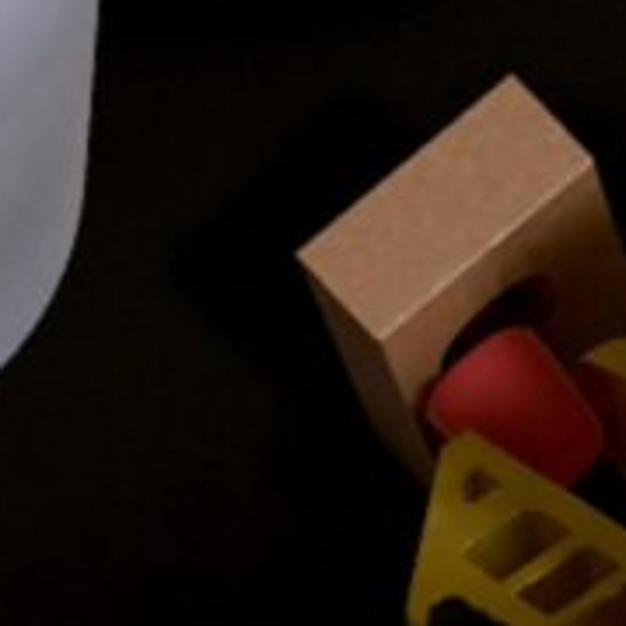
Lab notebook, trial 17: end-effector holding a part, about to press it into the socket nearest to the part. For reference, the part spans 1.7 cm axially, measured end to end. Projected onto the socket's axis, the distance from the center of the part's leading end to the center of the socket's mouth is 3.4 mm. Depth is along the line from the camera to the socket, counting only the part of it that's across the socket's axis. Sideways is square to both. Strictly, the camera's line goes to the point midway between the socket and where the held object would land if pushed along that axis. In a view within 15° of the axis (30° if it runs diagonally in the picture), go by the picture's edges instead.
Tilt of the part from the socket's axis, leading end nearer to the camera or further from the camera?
Nearer
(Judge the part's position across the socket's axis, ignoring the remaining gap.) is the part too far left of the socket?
yes
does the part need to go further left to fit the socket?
no
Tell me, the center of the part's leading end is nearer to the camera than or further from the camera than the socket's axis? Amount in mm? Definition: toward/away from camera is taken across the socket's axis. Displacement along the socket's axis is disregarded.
4.1 mm nearer
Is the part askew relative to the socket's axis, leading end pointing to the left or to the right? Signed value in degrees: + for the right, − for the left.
+1.9
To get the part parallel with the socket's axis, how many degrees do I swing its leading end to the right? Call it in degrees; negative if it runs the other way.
-1.9
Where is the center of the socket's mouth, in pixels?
[499, 332]
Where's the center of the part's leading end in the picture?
[477, 371]
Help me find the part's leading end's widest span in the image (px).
134
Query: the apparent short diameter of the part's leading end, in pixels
44
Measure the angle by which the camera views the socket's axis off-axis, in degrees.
67.5
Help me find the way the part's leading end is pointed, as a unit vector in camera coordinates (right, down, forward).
[-0.62, -0.71, 0.34]
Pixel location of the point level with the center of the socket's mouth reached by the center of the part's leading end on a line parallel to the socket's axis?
[459, 352]
